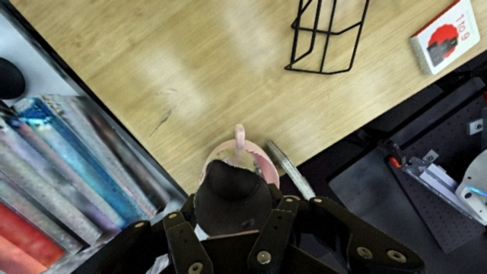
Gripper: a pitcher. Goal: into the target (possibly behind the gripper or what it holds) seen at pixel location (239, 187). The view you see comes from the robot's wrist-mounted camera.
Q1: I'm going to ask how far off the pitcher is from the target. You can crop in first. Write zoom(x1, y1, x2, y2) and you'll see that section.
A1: zoom(90, 50, 300, 260)
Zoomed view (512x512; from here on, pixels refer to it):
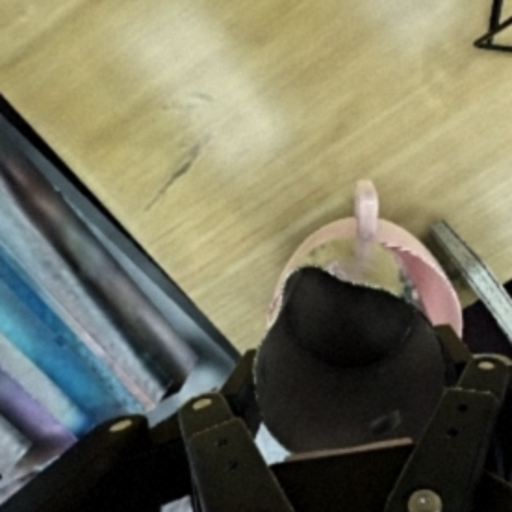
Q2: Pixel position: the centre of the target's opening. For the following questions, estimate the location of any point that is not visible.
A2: (366, 334)
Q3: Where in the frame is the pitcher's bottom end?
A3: (350, 303)
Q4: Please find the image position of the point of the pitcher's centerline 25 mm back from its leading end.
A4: (351, 318)
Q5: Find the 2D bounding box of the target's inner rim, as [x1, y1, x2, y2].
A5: [268, 244, 459, 412]
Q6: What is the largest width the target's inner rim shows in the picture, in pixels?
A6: 191
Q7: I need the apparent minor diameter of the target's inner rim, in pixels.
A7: 165
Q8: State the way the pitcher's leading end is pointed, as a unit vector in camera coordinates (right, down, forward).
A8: [-0.07, -0.07, 0.99]
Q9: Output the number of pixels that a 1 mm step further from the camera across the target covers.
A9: 1.4
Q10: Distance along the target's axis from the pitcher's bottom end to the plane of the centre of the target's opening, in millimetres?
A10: 14.8 mm
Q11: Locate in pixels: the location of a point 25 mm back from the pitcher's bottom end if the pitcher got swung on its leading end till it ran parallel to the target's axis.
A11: (352, 327)
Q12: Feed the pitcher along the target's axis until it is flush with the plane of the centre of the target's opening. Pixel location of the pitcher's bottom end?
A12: (350, 291)
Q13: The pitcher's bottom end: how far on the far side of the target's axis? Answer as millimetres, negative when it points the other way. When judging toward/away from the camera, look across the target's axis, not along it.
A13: -31.5
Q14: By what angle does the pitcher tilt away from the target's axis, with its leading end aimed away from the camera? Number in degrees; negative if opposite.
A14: 11
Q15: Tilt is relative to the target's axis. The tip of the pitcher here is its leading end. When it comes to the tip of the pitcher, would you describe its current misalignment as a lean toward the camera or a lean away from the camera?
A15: Away
